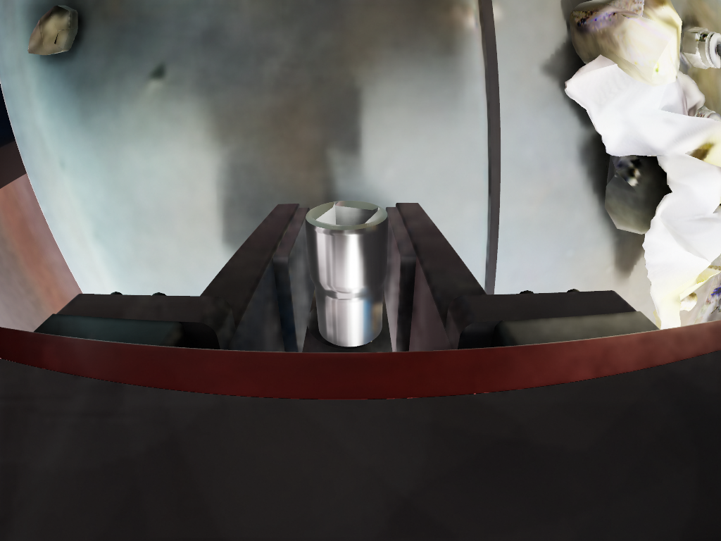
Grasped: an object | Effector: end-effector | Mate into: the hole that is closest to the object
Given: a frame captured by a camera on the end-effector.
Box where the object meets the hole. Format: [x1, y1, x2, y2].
[230, 150, 470, 390]
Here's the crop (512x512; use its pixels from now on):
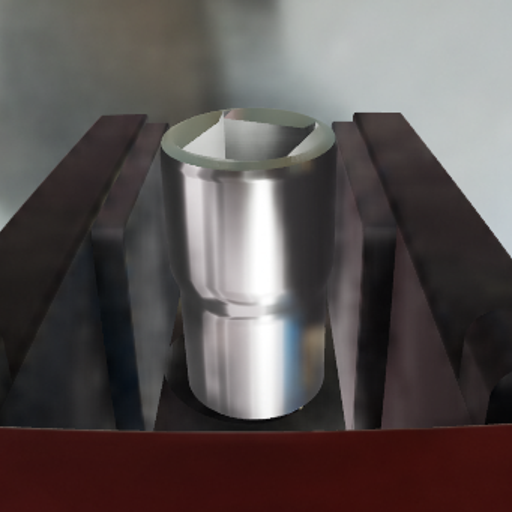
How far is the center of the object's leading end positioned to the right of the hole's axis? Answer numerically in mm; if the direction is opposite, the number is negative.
2.5
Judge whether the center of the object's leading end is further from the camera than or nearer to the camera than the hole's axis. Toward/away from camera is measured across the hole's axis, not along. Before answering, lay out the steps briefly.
Leading end at [256, 378], hole at [241, 368]
Gap along the axis ≈ 3.2 mm
Pushed straight in, it lands at [253, 393]
Its miss has a component of 23.2 px nearer to the camera
Scale that way ≈ 4.4 px/mm
Offset = 23.2 / 4.4 = 5.3 mm
=> Nearer
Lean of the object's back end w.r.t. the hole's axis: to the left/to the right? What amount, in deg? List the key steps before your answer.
Leading end at [256, 378]
30 mm back along its center line: [249, 191]
If it were straight, that would be at [283, 200]
The difference has a component of 34.4 px to the left
At about 7.95 px/mm, that's 34.4 / 7.95 = 4.3 mm
Its back end leans asin(4.3 / 30) = 8° that way, so its leading end points to the right
=> 8° left
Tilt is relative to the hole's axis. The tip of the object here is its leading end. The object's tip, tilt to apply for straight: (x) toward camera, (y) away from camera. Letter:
y
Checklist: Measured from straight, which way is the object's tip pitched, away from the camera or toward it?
The tip is pitched 3° toward the camera.
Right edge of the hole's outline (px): [317, 379]
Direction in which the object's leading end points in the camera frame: [0.01, 0.87, 0.49]
